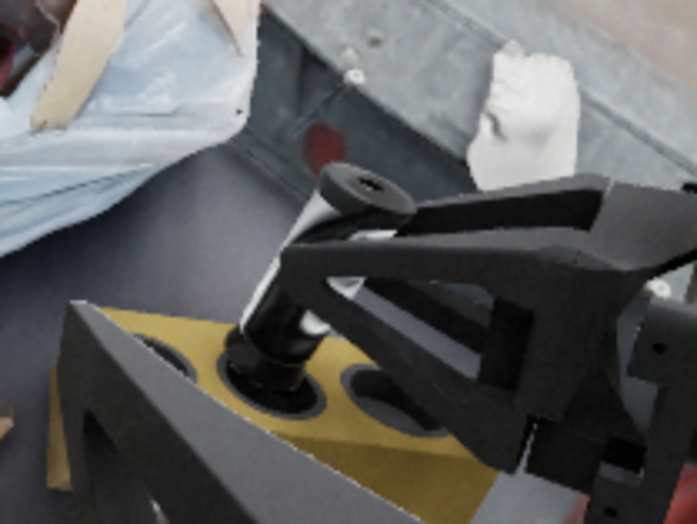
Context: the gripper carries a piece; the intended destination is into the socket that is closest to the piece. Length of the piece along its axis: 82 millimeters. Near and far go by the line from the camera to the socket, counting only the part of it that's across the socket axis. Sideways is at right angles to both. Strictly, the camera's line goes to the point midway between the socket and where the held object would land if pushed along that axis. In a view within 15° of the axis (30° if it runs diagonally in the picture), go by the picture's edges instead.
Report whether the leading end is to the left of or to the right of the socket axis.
left
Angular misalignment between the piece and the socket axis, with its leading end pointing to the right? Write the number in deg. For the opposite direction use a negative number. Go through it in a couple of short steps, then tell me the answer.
Leading end at (259, 363)
50 mm back along its center line: (324, 260)
If it were straight, that would be at (304, 250)
The difference has a component of 22.9 px to the right
At about 3.32 px/mm, that's 22.9 / 3.32 = 6.9 mm
Its rear end leans asin(6.9 / 50) = 8° that way, so its leading end points to the left
Final answer: -8
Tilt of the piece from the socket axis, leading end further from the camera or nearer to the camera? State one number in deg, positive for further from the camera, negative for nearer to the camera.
2
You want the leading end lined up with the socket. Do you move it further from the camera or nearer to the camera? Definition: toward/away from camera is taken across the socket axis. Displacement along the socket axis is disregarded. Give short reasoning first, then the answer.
Leading end at (259, 363), socket at (269, 381)
Gap along the axis ≈ 2.2 mm
Pushed straight in, it lands at (258, 367)
Its miss has a component of 8.5 px further from the camera
Scale that way ≈ 1.52 px/mm
Offset = 8.5 / 1.52 = 5.6 mm
Final answer: nearer
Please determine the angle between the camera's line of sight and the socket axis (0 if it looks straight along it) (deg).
56
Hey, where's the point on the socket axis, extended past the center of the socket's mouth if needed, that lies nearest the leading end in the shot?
(271, 377)
